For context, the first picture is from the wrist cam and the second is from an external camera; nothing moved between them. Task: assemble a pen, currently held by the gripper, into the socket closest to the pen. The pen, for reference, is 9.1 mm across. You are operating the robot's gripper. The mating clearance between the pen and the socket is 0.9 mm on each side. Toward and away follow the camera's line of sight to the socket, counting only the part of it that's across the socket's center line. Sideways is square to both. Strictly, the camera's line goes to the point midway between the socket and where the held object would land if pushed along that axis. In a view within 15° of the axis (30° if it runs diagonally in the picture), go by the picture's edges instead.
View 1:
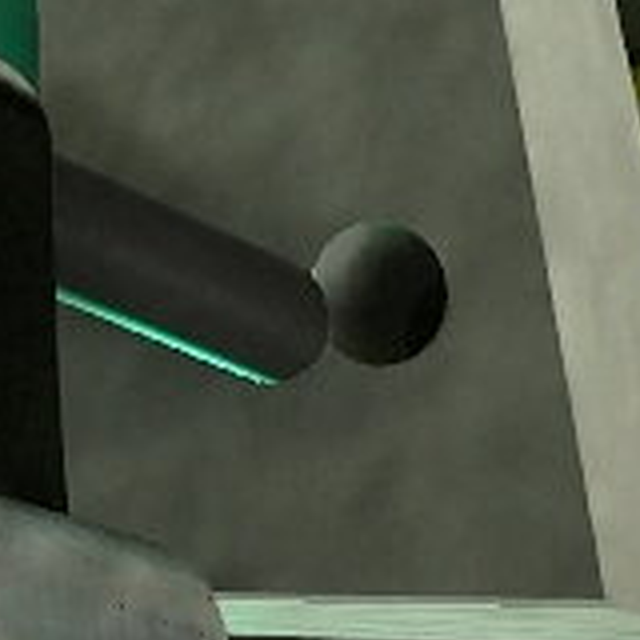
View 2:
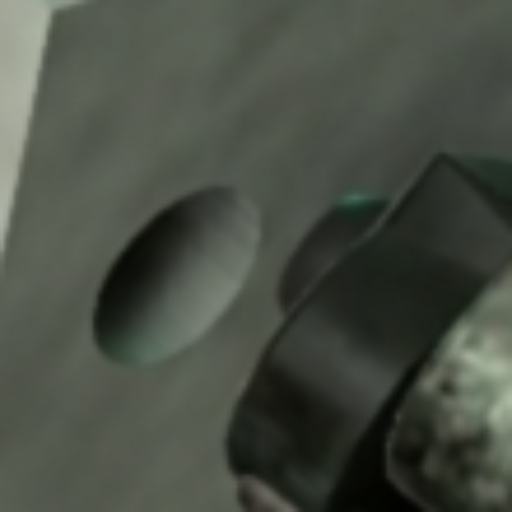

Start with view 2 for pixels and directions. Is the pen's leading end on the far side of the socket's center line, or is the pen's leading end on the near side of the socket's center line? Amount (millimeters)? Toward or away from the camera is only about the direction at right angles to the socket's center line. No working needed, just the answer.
Far side, 0.9 mm
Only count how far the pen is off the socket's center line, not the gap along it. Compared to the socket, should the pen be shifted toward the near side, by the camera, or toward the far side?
Toward the near side, 0.9 mm.
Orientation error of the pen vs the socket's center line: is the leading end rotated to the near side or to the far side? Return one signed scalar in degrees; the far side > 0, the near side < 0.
-12.2
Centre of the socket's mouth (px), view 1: (376, 292)
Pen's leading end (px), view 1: (294, 328)
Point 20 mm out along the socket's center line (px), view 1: (247, 225)
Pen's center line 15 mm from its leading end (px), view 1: (154, 268)
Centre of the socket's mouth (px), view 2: (177, 276)
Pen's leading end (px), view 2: (321, 253)
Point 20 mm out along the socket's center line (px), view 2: (435, 502)
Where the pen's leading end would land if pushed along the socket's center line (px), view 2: (257, 198)
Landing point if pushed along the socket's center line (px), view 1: (325, 342)
